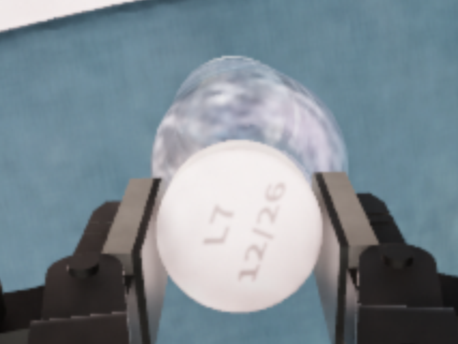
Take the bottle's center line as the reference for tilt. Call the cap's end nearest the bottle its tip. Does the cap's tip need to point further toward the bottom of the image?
No
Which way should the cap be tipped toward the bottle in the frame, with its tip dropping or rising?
rising
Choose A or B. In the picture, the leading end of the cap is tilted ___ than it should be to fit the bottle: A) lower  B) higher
A
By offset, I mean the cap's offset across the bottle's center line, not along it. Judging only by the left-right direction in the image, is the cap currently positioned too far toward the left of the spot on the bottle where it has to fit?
Yes
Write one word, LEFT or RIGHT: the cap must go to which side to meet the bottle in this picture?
RIGHT
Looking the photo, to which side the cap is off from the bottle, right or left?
Left
